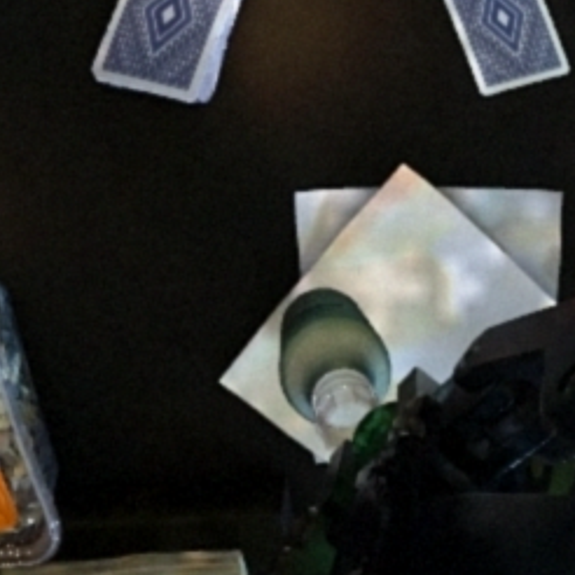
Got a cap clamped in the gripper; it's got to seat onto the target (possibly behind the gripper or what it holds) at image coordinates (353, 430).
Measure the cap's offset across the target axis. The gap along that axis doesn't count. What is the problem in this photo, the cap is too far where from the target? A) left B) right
B
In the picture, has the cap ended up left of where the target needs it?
No
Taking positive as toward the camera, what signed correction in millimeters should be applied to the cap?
-2 mm
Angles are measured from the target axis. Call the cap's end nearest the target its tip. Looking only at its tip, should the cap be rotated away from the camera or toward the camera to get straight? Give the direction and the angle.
Away from the camera, 13°
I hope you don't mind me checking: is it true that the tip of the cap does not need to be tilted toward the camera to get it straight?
Yes
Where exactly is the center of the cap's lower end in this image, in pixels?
[395, 437]
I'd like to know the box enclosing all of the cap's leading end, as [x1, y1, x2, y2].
[351, 399, 438, 472]
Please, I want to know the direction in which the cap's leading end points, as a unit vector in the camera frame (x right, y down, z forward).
[-0.23, -0.47, 0.85]
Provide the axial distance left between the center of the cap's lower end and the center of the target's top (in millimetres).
21
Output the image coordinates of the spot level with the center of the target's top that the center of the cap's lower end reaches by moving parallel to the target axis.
[384, 412]
